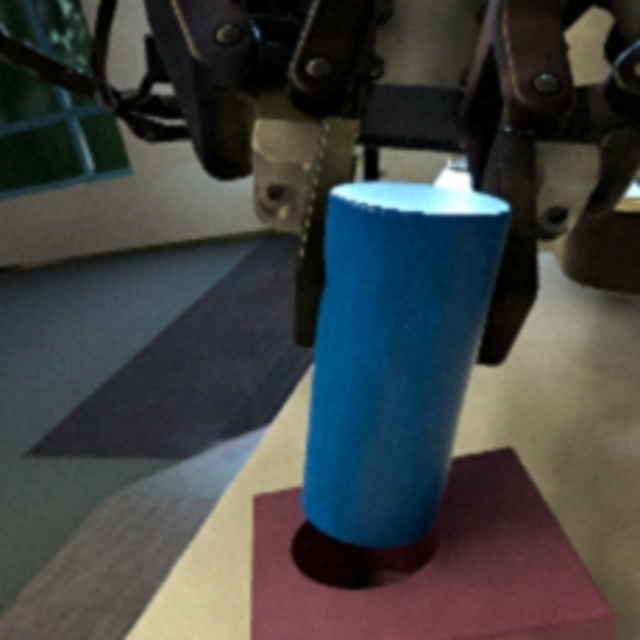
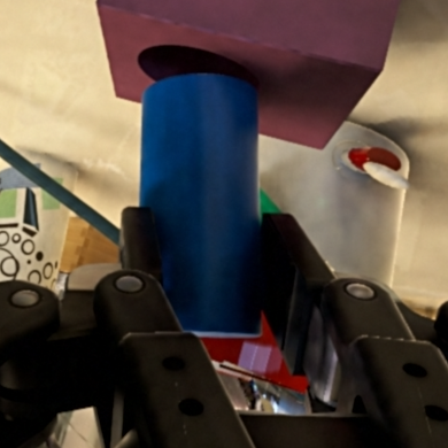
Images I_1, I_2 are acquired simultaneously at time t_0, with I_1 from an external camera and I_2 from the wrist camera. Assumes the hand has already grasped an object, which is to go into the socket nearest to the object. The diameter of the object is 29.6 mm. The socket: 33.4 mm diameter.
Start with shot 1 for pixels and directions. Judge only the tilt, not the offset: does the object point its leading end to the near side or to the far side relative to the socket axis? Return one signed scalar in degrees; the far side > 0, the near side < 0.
-1

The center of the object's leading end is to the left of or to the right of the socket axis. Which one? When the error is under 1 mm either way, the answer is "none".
Right

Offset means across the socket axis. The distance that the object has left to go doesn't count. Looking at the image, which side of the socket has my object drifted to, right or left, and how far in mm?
Right, 1.9 mm

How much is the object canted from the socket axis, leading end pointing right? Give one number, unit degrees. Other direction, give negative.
-15

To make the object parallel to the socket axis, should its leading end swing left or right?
Right

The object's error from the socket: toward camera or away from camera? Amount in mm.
Away from camera, 2.4 mm.

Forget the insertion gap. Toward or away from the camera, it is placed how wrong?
Too far away from the camera
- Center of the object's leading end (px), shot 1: (368, 508)
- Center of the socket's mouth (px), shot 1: (364, 538)
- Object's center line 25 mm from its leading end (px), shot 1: (386, 401)
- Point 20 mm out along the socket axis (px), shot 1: (351, 462)
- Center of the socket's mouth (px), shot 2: (197, 75)
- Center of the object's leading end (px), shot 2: (199, 95)
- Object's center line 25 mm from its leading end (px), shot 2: (198, 188)
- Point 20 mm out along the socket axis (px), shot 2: (177, 145)
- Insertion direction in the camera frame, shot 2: [0.30, -0.94, 0.19]
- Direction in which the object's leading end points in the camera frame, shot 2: [0.04, -0.97, 0.24]
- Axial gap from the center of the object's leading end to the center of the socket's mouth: 6.2 mm
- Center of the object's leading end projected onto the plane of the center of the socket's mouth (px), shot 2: (205, 73)
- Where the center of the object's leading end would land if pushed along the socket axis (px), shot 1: (371, 530)

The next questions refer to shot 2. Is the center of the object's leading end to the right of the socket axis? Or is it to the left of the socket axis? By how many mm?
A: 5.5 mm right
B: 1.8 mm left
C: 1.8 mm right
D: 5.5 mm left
C

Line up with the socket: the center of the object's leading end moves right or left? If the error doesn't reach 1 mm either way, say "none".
Left
